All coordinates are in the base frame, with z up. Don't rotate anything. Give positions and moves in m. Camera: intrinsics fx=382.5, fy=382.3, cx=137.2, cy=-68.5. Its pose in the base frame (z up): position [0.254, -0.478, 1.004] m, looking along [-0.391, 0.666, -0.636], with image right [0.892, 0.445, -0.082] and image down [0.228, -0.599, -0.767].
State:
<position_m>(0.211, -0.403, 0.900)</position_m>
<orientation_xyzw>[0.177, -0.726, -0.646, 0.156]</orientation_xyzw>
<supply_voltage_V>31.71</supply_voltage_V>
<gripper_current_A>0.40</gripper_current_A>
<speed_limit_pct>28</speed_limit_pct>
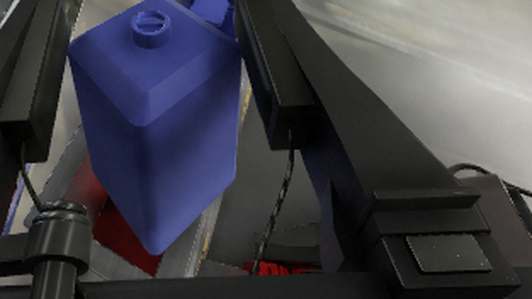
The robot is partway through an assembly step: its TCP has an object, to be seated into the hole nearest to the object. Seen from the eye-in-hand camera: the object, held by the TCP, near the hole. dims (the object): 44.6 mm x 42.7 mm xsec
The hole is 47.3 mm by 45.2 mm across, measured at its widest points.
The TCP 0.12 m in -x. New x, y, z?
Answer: (0.091, -0.403, 0.900)

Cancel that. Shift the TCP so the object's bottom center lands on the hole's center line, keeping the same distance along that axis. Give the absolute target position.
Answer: (0.198, -0.410, 0.900)
